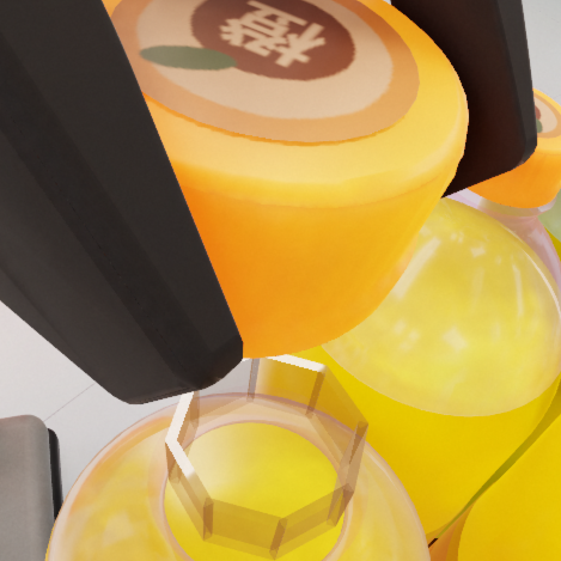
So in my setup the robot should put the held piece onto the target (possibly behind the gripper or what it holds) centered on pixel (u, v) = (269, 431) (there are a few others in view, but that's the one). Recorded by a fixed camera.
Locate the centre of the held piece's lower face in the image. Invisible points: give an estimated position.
(227, 195)
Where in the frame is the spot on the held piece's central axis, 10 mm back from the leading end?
(249, 107)
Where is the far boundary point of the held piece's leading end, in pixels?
(252, 86)
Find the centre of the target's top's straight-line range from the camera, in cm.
8.4 cm
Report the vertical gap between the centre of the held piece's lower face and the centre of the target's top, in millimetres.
36 mm
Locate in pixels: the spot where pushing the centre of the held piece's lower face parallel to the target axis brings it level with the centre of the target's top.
(214, 407)
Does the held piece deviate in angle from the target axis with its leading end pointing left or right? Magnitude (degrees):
left, 7 degrees
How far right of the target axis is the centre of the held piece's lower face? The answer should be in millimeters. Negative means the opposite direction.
-7
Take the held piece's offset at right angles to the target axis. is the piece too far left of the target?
yes
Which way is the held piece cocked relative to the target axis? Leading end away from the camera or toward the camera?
away
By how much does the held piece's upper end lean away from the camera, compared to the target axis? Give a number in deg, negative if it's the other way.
-5
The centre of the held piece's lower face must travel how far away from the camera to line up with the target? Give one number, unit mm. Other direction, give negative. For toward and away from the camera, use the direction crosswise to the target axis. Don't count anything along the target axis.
-3
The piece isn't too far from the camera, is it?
Yes, it is.
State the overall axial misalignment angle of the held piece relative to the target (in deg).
8 degrees
